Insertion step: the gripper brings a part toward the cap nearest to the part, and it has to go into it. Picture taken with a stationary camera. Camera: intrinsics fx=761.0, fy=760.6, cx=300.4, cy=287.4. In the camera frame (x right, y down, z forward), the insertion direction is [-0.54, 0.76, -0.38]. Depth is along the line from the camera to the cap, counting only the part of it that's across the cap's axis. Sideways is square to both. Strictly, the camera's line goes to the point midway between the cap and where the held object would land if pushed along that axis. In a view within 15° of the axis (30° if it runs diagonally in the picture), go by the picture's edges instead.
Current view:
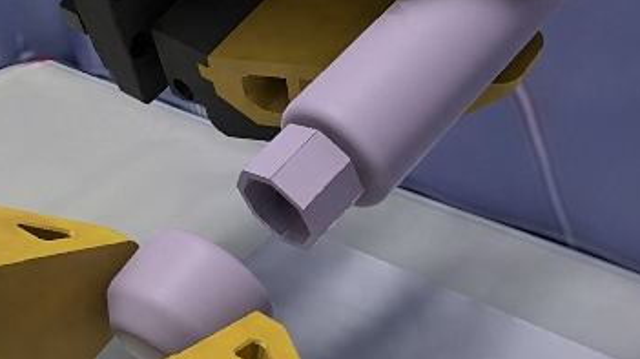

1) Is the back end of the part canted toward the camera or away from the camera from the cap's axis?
toward
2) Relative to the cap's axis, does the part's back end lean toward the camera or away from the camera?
toward
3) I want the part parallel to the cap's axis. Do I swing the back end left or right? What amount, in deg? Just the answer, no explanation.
6° left
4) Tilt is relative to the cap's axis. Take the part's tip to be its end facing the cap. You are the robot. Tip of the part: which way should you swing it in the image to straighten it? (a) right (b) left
a
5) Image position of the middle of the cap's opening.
(217, 273)
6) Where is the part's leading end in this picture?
(276, 211)
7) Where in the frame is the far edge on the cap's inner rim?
(205, 289)
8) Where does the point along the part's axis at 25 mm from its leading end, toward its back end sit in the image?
(373, 111)
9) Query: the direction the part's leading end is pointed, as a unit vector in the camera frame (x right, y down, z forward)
[-0.64, 0.70, -0.32]
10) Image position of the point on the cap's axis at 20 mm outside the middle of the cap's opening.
(291, 177)
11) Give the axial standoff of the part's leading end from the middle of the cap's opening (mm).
14.7
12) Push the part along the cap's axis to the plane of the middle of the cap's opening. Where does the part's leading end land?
(221, 282)
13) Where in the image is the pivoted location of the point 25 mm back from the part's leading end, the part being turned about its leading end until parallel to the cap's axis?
(358, 105)
